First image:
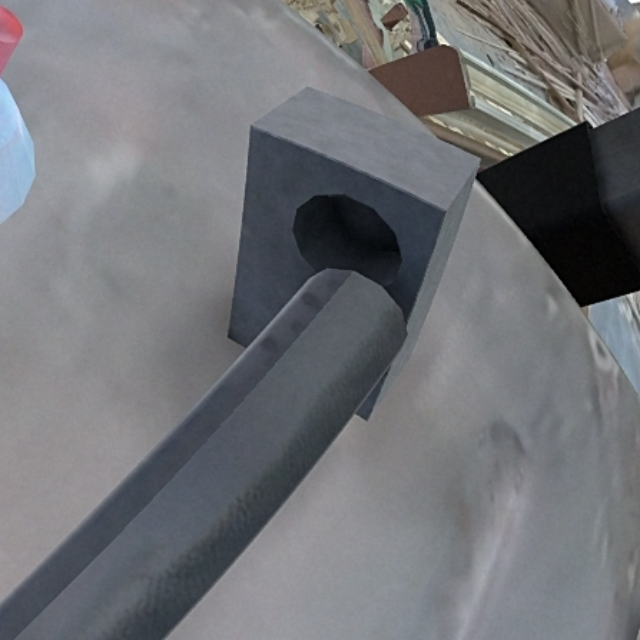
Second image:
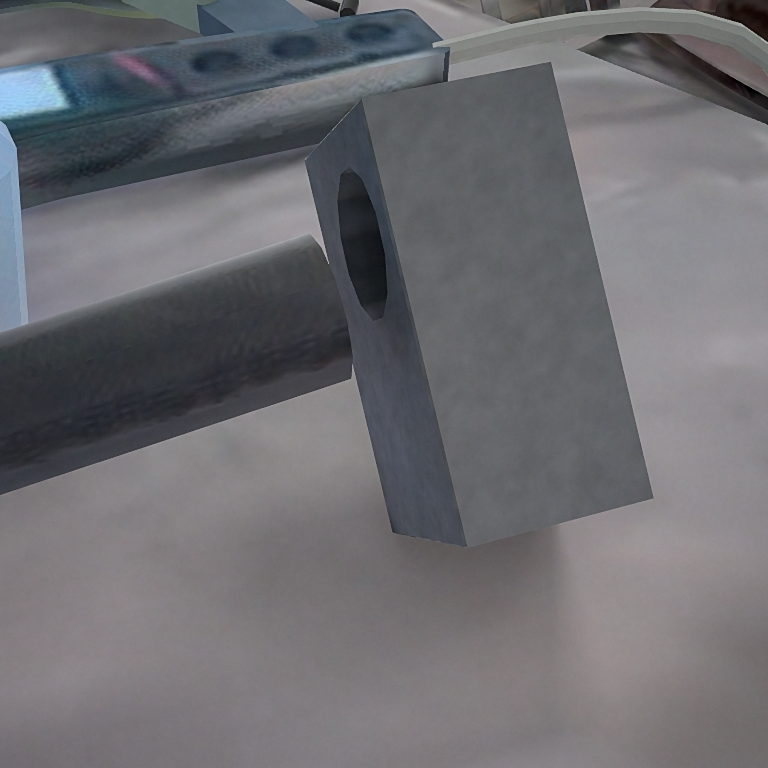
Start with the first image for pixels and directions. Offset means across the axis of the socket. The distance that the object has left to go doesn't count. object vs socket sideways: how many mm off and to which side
17.0 mm, right

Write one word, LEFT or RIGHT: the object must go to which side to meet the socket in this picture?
LEFT

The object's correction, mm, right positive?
-17.0 mm

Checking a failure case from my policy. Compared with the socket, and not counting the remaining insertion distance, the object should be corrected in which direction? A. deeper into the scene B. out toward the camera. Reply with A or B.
B

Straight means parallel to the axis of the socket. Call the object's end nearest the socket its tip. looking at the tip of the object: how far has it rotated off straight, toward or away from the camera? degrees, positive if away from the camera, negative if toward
-5°
